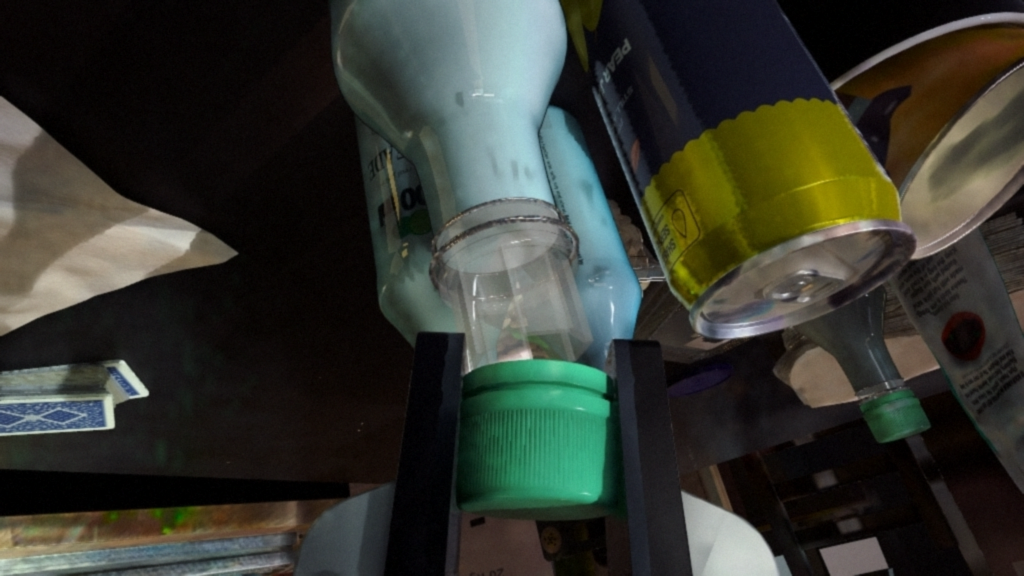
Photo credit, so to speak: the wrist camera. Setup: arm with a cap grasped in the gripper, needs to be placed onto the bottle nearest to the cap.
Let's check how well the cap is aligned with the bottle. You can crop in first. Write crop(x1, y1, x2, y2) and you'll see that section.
crop(410, 306, 680, 576)
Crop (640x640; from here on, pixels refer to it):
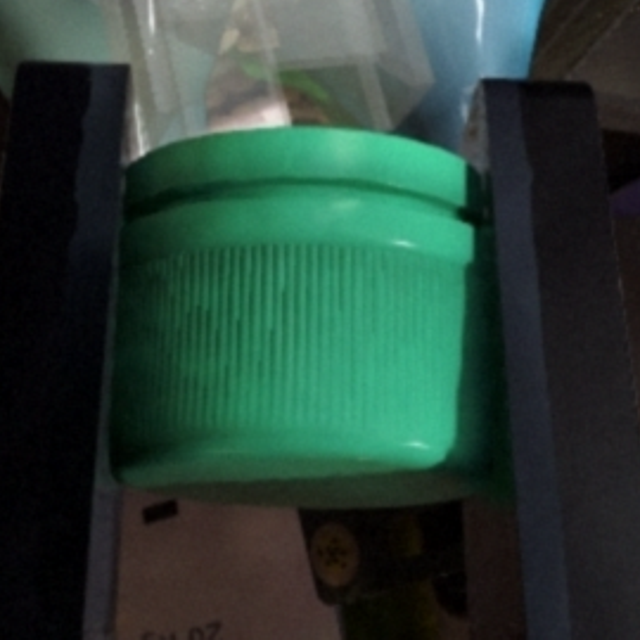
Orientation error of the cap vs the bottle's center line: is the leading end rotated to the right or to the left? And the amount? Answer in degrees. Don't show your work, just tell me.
right, 14°
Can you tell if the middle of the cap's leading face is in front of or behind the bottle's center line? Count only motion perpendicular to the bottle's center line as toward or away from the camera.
behind
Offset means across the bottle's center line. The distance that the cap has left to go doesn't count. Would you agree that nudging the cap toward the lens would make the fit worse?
No
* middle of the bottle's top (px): x=283, y=121
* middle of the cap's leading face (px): x=301, y=190
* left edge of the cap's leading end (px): x=121, y=192
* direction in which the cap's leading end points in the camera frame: [0.03, -0.89, 0.46]
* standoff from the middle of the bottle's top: 3.7 mm
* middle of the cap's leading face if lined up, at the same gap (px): x=296, y=173
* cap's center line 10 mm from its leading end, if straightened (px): x=338, y=334
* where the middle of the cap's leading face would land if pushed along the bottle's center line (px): x=288, y=139
